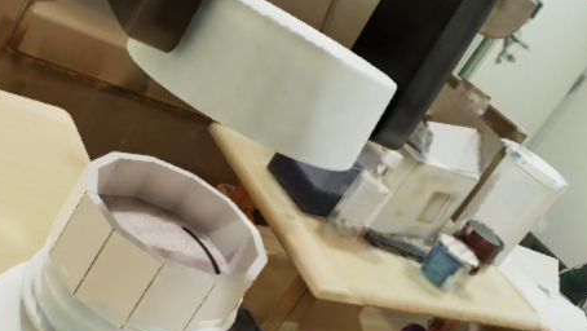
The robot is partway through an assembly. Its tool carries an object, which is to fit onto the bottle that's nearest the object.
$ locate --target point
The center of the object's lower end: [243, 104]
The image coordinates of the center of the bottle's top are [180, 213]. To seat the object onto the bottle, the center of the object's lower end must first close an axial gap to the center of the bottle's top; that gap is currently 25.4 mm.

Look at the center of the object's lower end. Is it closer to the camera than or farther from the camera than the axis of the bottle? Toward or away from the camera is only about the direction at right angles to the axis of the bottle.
closer

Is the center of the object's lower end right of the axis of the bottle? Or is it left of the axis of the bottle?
left

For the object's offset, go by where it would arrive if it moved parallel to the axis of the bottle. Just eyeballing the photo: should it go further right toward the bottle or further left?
It should go further right.

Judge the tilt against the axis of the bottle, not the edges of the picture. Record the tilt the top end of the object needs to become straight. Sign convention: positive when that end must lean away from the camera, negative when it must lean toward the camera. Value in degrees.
-6°

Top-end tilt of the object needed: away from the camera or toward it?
The top end needs tilting 6° toward the camera.

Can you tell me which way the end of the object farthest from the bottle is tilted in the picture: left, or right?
Left

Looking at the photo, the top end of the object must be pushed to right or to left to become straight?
right
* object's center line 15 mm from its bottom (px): [284, 30]
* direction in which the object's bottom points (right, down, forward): [-0.50, 0.85, 0.16]
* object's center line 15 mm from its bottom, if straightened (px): [288, 33]
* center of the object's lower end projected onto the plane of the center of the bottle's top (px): [172, 215]
